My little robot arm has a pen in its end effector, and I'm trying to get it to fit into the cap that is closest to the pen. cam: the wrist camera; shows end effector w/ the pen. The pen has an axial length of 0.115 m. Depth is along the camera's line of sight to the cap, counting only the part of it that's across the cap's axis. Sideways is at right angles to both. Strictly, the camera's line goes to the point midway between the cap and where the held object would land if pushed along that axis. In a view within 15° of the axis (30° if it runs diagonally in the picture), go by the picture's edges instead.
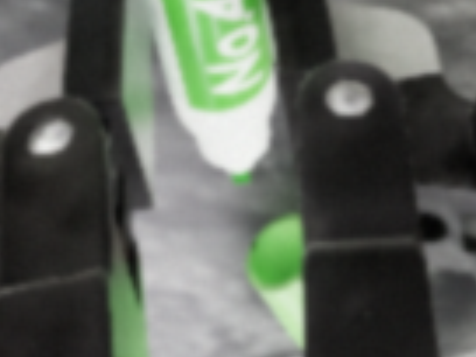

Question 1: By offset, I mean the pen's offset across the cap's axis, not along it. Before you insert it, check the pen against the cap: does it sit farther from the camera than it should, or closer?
Closer
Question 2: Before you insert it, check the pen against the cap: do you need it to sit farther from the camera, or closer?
Farther
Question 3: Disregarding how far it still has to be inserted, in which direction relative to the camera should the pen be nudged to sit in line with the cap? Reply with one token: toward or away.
away
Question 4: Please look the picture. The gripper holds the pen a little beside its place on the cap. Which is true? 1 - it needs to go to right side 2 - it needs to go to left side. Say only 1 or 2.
2
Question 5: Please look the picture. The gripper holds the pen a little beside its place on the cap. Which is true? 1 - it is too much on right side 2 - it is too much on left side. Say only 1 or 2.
1
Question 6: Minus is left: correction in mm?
-3.8 mm
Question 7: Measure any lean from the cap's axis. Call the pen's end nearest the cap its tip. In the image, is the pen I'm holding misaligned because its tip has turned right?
No
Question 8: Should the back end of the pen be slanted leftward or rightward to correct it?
It should be slanted leftward.
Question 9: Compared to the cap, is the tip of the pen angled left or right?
Left.
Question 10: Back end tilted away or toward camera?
toward
